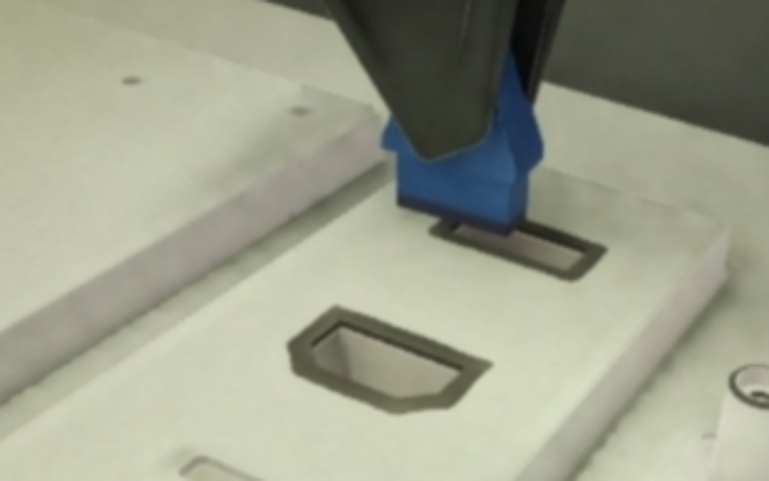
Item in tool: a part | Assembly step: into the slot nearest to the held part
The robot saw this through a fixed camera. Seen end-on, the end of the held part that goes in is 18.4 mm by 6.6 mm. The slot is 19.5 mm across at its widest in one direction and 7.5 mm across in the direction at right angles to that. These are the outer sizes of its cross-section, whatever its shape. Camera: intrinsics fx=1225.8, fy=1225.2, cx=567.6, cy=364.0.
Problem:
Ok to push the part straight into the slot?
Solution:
Not yet. Roll the part 3 degrees clockwise, as seen from its top. Move the part 0.0087 m right and 0.0055 m toward the camera. Then push it straight in.

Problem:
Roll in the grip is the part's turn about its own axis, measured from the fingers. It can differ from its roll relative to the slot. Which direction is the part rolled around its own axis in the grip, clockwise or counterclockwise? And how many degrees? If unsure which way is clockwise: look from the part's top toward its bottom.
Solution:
counterclockwise, 7 degrees

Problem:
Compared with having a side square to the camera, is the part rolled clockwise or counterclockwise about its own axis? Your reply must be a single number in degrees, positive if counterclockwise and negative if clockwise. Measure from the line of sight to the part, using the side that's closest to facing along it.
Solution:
-27

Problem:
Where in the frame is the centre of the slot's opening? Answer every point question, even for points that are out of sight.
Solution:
(518, 240)

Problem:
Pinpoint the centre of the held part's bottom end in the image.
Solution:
(461, 212)

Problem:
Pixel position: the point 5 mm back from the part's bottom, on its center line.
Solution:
(462, 182)

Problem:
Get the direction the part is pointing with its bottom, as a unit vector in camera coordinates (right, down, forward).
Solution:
[-0.08, 0.82, 0.57]

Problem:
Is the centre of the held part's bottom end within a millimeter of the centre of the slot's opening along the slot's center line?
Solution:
yes

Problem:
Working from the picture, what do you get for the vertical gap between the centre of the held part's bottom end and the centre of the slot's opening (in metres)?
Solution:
0.0008 m

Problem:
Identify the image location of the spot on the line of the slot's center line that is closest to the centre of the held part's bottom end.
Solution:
(518, 235)

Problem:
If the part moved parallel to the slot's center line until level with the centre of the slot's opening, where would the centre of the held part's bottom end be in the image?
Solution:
(461, 217)

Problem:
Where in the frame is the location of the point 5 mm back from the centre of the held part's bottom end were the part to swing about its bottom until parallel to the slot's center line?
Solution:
(463, 182)
